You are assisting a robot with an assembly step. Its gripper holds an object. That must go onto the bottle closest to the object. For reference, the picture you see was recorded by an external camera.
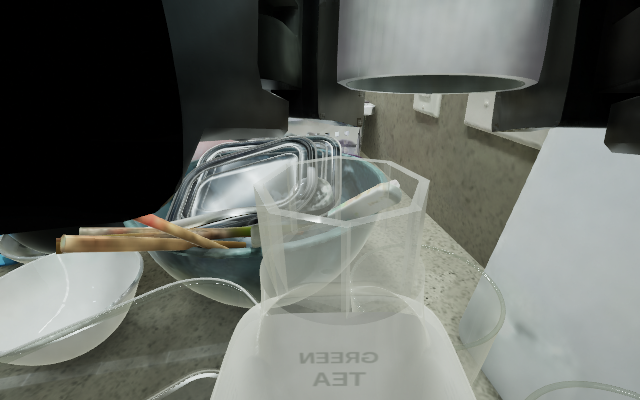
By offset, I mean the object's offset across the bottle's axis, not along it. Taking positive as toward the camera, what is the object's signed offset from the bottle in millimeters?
-16 mm
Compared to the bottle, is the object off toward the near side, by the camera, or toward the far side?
Toward the far side, 16 mm.
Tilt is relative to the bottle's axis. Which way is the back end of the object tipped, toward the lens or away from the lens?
Away from the lens
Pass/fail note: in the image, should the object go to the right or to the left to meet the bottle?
To the left
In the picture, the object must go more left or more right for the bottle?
More left
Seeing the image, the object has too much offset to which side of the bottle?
The right
